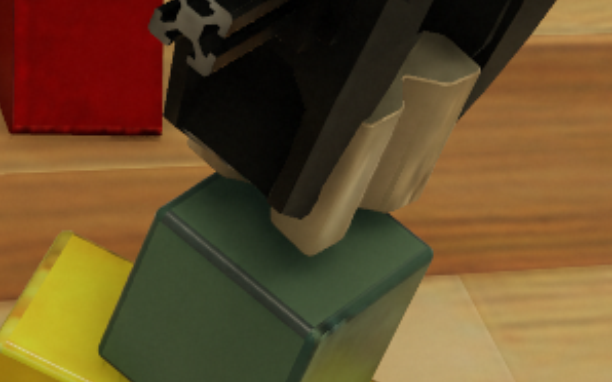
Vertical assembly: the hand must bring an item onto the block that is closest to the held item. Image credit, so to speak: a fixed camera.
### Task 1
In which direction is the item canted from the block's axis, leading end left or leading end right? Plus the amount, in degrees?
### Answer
0.6 degrees right
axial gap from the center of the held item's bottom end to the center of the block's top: 0.0025 m
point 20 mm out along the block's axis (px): (348, 123)
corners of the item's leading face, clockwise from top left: (182, 143), (301, 87), (424, 198), (307, 259)
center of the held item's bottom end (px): (304, 171)
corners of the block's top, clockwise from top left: (154, 206), (283, 123), (440, 248), (317, 339)
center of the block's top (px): (299, 228)

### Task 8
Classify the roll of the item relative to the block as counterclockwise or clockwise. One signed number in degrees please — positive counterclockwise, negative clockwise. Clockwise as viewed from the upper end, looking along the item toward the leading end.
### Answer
-6.1
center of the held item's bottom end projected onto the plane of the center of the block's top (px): (298, 183)

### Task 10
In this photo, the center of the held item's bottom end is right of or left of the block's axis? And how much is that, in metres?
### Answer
0.0027 m left
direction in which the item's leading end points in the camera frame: [-0.33, 0.70, 0.64]
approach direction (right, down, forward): [-0.34, 0.69, 0.64]

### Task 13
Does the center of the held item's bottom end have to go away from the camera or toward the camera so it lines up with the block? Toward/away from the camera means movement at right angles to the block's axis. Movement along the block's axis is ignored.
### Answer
toward
